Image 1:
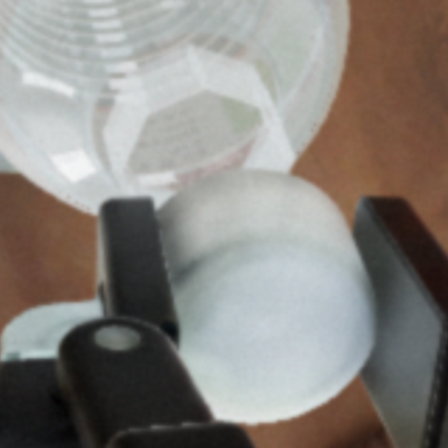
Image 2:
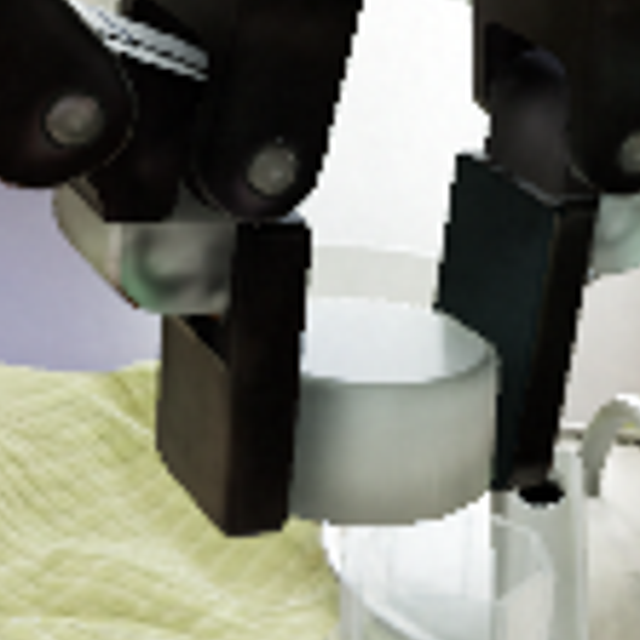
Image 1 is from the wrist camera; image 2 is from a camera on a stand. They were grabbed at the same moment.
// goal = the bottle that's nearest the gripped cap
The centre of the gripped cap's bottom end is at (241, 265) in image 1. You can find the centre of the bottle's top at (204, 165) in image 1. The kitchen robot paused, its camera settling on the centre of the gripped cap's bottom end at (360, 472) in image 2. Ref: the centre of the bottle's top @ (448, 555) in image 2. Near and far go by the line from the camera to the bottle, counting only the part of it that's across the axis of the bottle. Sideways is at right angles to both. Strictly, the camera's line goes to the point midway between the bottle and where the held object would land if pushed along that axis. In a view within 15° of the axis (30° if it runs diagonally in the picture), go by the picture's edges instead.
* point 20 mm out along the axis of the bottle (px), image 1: (231, 236)
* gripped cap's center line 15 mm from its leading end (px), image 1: (260, 328)
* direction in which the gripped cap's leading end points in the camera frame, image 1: [-0.01, -0.52, 0.85]
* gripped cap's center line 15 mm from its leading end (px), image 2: (367, 353)
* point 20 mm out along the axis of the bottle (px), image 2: (458, 399)
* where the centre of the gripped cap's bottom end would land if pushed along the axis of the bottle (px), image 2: (358, 518)
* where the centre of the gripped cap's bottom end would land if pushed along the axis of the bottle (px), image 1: (233, 243)
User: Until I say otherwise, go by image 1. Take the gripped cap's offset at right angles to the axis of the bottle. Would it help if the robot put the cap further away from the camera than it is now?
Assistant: No
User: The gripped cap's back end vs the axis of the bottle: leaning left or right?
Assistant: left
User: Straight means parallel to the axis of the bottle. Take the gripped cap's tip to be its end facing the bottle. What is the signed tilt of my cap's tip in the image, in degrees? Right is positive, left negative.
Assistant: 3°
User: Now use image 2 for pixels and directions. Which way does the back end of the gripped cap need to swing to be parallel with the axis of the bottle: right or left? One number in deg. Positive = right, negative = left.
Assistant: -1
